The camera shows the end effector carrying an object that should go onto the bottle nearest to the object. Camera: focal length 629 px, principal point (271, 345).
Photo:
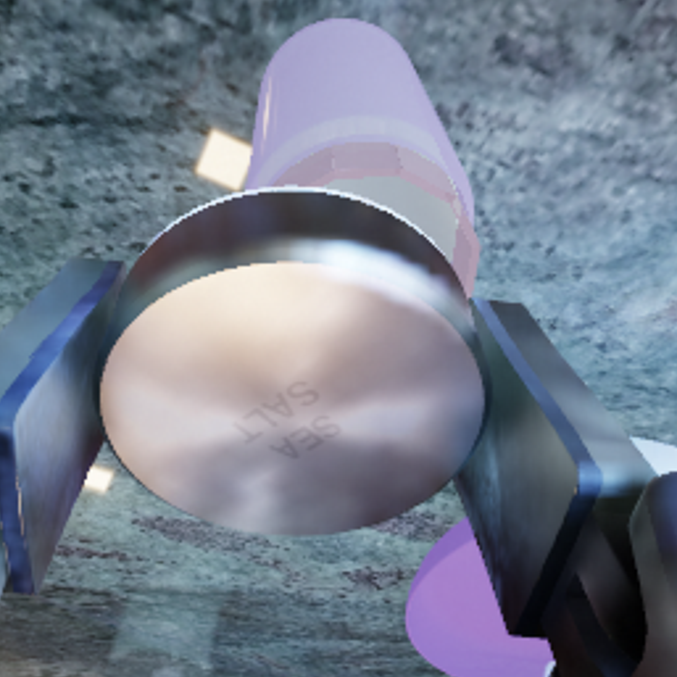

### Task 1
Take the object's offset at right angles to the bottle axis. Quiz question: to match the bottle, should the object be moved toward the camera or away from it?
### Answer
Away from it

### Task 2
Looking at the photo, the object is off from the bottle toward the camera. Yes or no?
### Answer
Yes

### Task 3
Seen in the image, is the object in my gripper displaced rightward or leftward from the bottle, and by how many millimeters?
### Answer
Leftward, 11.1 mm

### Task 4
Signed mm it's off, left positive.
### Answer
11.1 mm

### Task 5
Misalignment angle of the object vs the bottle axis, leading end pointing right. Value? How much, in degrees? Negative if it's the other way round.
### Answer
-0.1

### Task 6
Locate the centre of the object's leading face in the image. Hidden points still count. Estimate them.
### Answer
(290, 346)

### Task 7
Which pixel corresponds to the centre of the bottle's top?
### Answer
(362, 275)

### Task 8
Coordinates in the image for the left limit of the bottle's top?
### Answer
(248, 284)

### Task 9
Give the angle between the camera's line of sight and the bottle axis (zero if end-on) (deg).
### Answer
33.2

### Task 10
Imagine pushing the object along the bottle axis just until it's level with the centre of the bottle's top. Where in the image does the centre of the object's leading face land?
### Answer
(292, 241)
